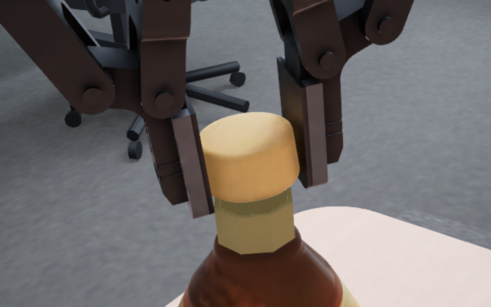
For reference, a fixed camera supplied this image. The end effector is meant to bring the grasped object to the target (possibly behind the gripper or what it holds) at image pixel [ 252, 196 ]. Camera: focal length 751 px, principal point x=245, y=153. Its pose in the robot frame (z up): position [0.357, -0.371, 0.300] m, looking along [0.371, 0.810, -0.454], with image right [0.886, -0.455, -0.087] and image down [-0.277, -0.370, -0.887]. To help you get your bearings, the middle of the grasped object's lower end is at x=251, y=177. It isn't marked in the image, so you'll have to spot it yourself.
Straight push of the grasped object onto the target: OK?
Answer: No. Swing the grasped object's top 3.7° to the right, pivoting on its bottom. Move the grasped object 7.8 mm nearer to the camera. Then push it straight on.

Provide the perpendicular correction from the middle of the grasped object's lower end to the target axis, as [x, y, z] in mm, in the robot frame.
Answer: [-3.4, -7.0, 0.0]

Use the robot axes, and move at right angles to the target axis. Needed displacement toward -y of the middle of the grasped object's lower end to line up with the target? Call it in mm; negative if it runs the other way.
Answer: 7.0

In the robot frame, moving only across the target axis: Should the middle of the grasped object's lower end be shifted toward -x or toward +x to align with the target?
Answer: -x

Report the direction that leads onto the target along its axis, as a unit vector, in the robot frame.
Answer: [0.00, 0.00, -1.00]

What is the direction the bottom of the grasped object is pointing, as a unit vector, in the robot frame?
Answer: [0.06, -0.02, -1.00]
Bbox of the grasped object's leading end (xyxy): [203, 153, 300, 204]
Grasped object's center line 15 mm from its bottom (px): x=244, y=135
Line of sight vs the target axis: 59.7°
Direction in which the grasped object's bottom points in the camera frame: [0.15, 0.87, 0.46]
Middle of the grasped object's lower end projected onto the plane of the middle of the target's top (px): x=252, y=184
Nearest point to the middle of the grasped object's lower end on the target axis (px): x=252, y=190
